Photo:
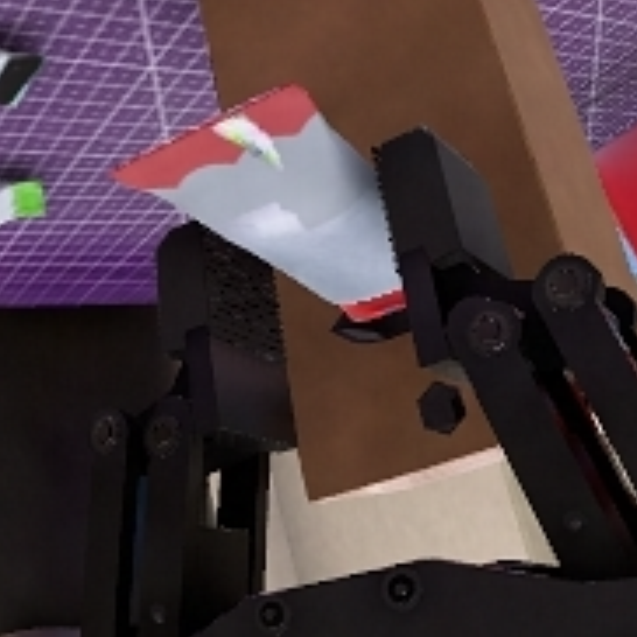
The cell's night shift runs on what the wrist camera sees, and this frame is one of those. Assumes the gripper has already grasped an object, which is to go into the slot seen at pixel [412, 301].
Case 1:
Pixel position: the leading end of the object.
[430, 295]
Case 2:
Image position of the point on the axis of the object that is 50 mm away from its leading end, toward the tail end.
[255, 172]
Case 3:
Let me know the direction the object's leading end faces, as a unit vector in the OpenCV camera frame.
[0.47, 0.47, 0.75]
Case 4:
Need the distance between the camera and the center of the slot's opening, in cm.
18.1 cm
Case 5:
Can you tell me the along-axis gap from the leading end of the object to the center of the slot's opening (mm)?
7.5 mm
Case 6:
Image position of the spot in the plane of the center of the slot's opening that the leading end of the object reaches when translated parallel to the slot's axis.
[451, 299]
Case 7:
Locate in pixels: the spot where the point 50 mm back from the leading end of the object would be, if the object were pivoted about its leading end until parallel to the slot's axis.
[232, 262]
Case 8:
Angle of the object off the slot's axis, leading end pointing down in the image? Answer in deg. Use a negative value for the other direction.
+13
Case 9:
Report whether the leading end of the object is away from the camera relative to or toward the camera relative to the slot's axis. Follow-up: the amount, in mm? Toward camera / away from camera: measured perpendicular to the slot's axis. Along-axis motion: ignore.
toward, 7.5 mm
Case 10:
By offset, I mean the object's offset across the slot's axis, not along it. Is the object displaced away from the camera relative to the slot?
No
